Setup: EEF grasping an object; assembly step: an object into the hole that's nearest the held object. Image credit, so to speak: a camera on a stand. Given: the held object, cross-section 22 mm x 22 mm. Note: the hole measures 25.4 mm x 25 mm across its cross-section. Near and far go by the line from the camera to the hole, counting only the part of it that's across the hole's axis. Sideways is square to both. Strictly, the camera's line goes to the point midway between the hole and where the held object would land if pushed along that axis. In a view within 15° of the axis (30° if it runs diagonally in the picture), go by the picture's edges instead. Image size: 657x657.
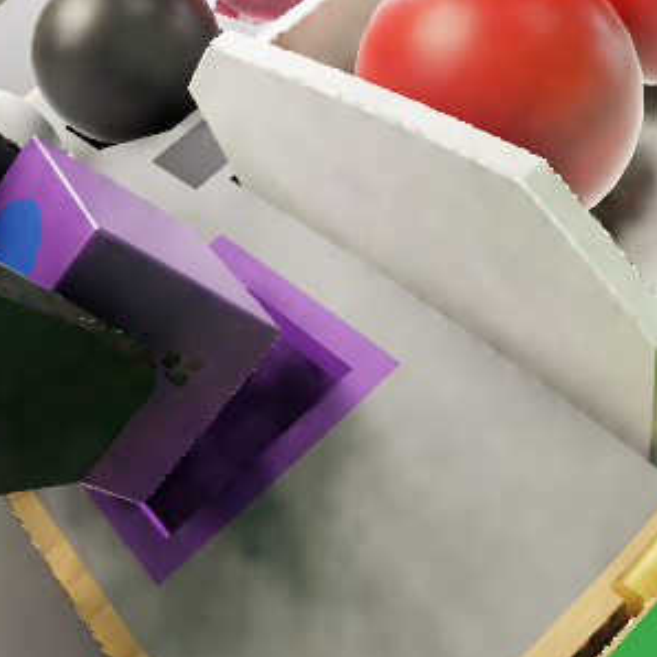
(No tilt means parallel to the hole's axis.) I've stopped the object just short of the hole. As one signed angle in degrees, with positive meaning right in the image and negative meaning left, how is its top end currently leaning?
-21°

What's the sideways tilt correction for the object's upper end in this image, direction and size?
Right, 21°

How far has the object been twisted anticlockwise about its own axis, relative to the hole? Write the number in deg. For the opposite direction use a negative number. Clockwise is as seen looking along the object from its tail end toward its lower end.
-7

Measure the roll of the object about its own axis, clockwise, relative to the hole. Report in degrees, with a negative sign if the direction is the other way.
7

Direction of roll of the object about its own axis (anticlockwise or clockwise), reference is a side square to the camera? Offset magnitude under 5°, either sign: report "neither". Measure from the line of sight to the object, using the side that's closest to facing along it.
clockwise
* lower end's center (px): (171, 360)
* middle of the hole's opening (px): (192, 387)
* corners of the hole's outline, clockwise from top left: (57, 400), (216, 262), (353, 372), (163, 540)
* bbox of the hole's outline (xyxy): [57, 262, 353, 540]
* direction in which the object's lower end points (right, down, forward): [0.71, 0.30, 0.63]
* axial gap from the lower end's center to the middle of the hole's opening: 5.7 mm
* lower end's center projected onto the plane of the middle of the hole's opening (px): (193, 389)
